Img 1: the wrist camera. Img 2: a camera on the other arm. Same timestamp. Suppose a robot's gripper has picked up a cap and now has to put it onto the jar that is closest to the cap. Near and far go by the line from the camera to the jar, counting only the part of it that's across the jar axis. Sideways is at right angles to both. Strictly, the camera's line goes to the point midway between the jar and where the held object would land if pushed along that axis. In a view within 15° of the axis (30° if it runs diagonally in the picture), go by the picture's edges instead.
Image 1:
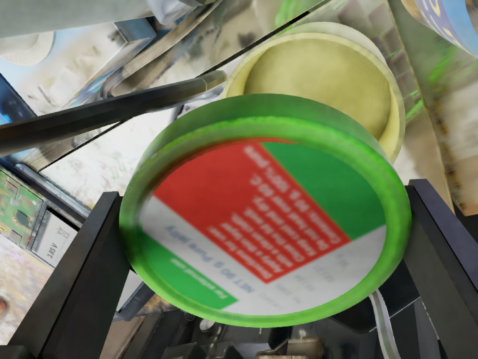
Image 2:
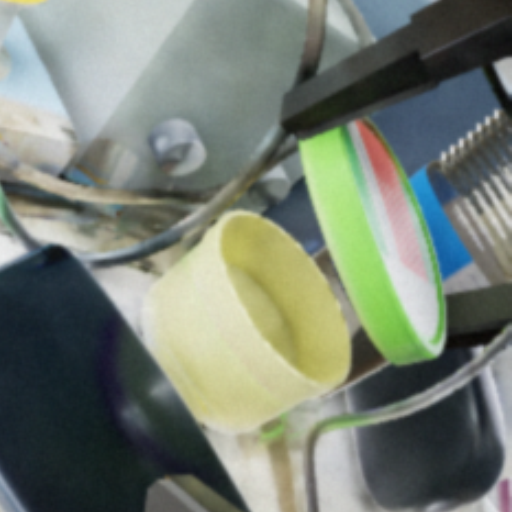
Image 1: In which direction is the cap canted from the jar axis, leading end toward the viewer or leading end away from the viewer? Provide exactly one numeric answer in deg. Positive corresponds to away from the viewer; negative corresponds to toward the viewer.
-2
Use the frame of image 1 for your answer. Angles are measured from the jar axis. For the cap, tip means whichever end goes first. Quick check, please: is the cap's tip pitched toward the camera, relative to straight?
Yes
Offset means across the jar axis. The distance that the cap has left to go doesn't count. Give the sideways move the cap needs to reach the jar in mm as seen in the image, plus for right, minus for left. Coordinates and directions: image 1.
+3 mm
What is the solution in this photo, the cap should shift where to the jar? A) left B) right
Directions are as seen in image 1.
B
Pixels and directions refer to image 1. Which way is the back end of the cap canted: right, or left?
It's canted right.
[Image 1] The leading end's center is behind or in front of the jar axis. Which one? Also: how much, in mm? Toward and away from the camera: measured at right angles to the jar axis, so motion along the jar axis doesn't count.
12 mm behind
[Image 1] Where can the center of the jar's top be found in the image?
[304, 131]
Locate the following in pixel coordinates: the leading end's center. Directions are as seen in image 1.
[261, 217]
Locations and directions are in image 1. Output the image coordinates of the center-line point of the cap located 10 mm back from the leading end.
[262, 243]
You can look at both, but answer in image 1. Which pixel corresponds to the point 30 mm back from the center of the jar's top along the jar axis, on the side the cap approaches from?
[290, 170]
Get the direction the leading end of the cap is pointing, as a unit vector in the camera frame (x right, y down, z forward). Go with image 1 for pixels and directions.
[0.03, -0.58, 0.81]
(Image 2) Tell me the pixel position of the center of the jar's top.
[290, 294]
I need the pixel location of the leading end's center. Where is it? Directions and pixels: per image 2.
[366, 235]
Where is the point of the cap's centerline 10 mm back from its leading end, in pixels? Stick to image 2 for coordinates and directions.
[395, 225]
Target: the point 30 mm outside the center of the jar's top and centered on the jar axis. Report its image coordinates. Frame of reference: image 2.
[354, 246]
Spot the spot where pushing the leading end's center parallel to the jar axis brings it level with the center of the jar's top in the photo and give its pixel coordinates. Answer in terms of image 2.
[275, 302]
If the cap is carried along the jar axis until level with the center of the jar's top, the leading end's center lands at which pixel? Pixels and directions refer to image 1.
[285, 156]
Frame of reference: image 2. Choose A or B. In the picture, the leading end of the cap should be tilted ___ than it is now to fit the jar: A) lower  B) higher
A
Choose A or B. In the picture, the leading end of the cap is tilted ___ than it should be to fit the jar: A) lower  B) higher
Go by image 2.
B
